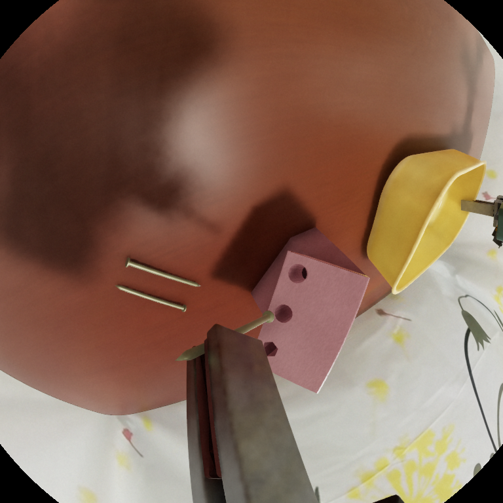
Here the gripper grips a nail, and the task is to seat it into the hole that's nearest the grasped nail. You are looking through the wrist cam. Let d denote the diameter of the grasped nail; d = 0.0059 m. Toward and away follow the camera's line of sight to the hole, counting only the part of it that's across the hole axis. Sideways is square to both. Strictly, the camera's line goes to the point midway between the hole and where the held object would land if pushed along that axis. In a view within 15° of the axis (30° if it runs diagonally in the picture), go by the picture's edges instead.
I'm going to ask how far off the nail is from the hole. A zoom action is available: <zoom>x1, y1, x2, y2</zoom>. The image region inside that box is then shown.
<zoom>220, 290, 320, 390</zoom>
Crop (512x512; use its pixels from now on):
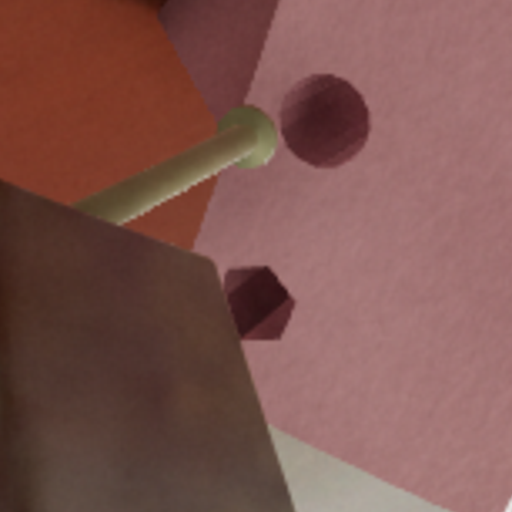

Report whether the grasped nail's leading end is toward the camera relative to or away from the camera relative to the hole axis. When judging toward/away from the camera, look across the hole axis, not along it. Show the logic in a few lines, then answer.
Leading end at [248, 135], hole at [323, 121]
Gap along the axis ≈ 13.5 mm
Pushed straight in, it lands at [298, 111]
Its miss has a component of 17.6 px away from the camera
Scale that way ≈ 8.85 px/mm
Offset = 17.6 / 8.85 = 2.0 mm
Final answer: Away

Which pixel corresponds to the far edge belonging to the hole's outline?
[284, 141]

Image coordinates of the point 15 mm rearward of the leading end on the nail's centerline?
[176, 173]

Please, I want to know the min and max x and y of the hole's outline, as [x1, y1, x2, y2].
[279, 74, 370, 167]
